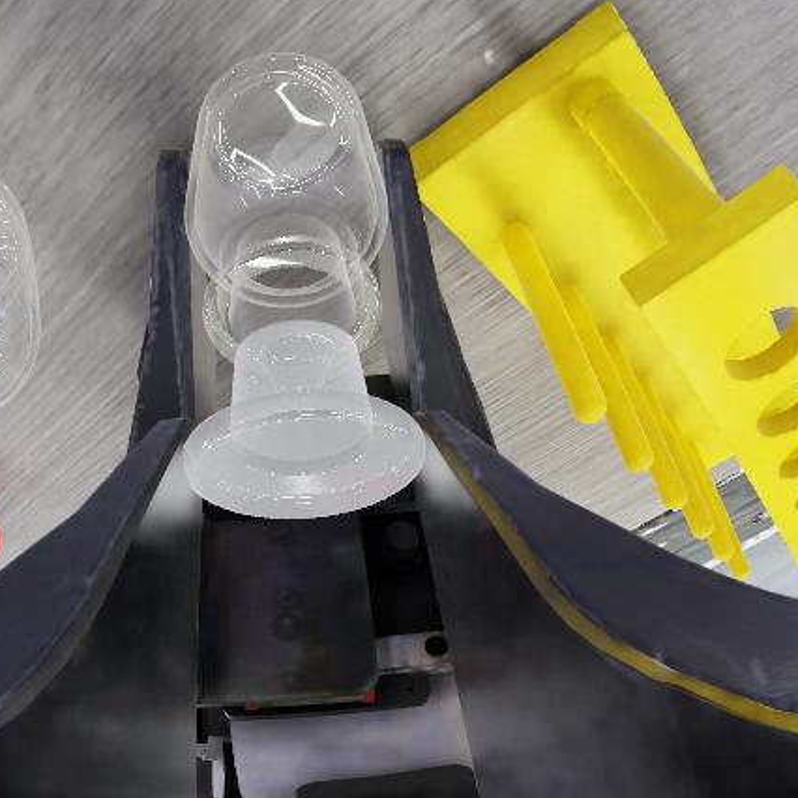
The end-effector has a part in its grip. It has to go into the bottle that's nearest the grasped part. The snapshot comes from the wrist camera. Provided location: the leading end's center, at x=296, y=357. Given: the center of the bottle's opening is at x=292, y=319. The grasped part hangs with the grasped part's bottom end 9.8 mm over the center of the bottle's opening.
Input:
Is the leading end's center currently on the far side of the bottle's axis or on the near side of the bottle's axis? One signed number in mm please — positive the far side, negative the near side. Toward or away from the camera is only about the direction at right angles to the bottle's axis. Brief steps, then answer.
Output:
Leading end at x=296, y=357, bottle at x=292, y=319
Gap along the axis ≈ 9.8 mm
Pushed straight in, it lands at x=293, y=319
Its miss has a component of 0.4 px to the far side
Scale that way ≈ 4.02 px/mm
Offset = 0.4 / 4.02 = 0.1 mm
Answer: 0.1
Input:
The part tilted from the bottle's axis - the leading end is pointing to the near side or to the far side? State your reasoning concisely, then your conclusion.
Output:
If it were straight, the part would be seen about 46° from end-on
It's seen about 55° from end-on
Its back end leans 55 - 46 = 9° to the far side, so its leading end points to the near side
Answer: near side
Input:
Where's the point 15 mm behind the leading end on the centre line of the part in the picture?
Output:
x=302, y=433
